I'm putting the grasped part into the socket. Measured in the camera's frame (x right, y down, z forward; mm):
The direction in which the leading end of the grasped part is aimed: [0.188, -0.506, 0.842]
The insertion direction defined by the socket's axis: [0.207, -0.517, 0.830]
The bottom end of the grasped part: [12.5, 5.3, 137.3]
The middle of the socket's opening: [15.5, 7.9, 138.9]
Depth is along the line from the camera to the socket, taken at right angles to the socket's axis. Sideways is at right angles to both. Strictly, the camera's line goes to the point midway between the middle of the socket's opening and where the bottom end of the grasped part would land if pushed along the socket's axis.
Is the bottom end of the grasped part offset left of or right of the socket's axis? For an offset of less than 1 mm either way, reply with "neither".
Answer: left

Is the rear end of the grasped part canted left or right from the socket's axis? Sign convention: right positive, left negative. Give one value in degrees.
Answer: 1

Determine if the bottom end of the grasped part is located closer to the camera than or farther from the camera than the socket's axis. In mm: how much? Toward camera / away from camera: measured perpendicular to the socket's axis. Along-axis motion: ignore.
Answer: closer, 3 mm

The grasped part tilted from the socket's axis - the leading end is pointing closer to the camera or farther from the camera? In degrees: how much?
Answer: farther, 1°
